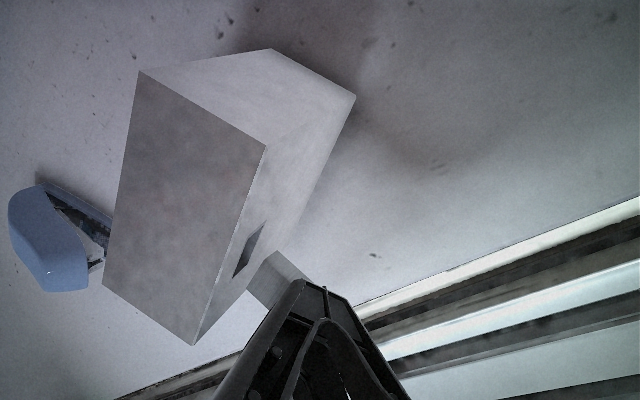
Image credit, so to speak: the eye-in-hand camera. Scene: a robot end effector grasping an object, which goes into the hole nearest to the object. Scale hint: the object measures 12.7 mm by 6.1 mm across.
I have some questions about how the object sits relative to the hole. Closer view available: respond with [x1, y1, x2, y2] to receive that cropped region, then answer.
[190, 190, 300, 300]
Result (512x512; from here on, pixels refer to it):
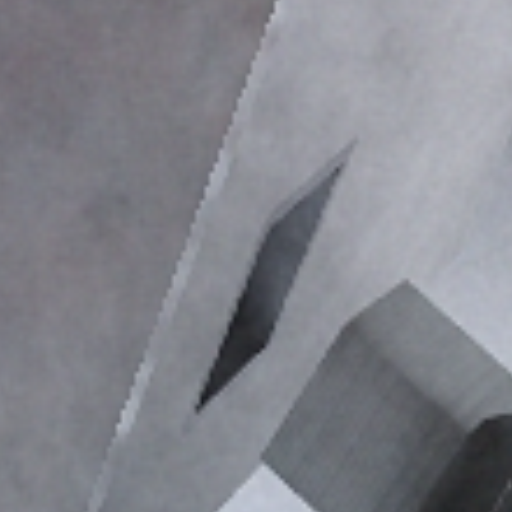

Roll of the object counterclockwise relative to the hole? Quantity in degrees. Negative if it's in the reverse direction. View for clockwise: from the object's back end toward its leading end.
-1

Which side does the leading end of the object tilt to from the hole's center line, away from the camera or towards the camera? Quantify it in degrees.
away, 1 deg

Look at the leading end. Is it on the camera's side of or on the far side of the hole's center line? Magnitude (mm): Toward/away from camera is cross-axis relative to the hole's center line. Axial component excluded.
camera's side, 0.2 mm

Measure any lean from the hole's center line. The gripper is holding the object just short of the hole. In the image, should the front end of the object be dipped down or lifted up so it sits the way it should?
down
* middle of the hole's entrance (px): [267, 290]
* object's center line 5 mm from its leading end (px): [393, 429]
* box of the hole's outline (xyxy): [191, 162, 343, 418]
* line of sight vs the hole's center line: 77 deg
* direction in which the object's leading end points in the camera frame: [-0.75, -0.64, 0.19]
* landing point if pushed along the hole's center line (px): [248, 318]
